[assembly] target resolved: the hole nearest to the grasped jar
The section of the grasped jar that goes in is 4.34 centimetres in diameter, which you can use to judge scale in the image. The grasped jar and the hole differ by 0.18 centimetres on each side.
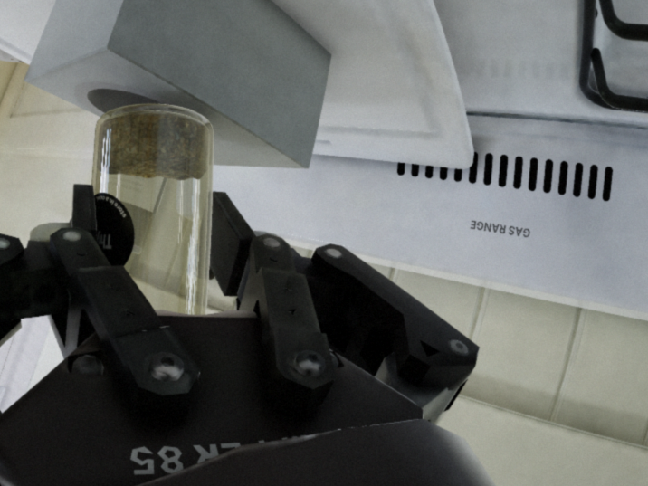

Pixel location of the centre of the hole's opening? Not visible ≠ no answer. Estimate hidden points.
(140, 113)
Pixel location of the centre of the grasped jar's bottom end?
(154, 118)
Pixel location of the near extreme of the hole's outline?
(144, 96)
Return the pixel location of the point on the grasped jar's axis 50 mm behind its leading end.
(148, 256)
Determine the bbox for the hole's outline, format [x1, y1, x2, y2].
[87, 88, 194, 135]
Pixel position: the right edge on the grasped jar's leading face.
(207, 122)
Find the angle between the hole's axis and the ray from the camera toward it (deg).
74.0 degrees
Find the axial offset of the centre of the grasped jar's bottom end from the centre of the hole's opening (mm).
6 mm
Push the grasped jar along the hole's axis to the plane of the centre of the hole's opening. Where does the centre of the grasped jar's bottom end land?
(159, 102)
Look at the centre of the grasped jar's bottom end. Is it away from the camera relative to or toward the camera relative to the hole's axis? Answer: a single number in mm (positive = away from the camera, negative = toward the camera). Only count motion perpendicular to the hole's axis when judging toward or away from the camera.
-22
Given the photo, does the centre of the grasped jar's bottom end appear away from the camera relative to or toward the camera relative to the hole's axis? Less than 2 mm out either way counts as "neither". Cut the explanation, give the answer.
Toward
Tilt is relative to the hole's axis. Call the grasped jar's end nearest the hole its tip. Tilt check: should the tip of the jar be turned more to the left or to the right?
right
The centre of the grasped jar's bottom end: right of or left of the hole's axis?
Right
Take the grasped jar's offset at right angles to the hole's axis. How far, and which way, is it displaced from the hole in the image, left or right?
6 mm right
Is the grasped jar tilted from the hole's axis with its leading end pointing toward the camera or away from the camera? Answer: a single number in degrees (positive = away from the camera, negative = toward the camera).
2.2
